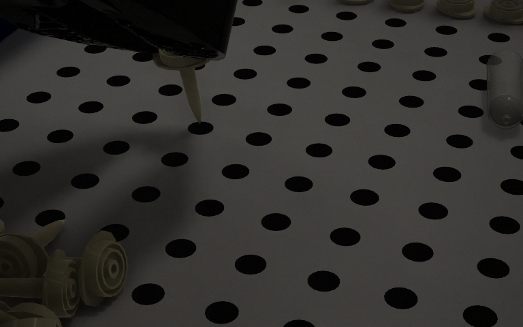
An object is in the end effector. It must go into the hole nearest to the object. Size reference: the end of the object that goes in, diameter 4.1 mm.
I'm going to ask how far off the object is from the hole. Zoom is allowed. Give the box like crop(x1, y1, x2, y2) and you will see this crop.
crop(150, 60, 250, 160)
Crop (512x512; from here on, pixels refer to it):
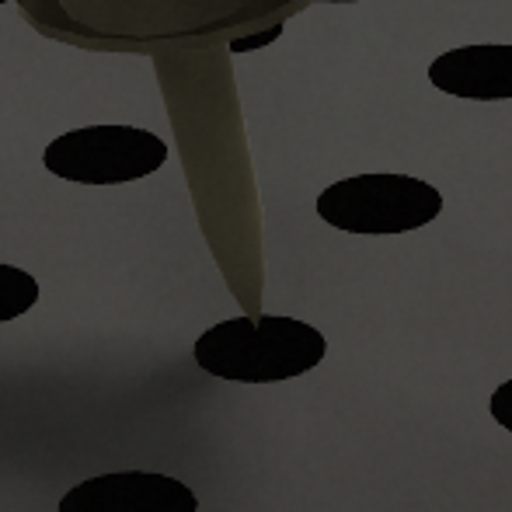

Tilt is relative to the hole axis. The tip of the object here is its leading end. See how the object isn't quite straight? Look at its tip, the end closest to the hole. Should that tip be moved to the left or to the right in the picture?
Left

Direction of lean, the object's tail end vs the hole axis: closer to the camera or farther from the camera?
closer

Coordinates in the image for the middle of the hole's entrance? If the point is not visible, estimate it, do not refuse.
(259, 348)

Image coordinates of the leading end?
(257, 330)

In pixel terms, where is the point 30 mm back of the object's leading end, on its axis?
(180, 11)

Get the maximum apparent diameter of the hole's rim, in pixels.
132 px

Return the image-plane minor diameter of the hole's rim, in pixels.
67 px

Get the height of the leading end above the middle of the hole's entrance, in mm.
1.4 mm

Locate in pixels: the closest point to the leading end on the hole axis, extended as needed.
(259, 333)

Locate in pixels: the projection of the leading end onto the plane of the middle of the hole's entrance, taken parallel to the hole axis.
(258, 346)
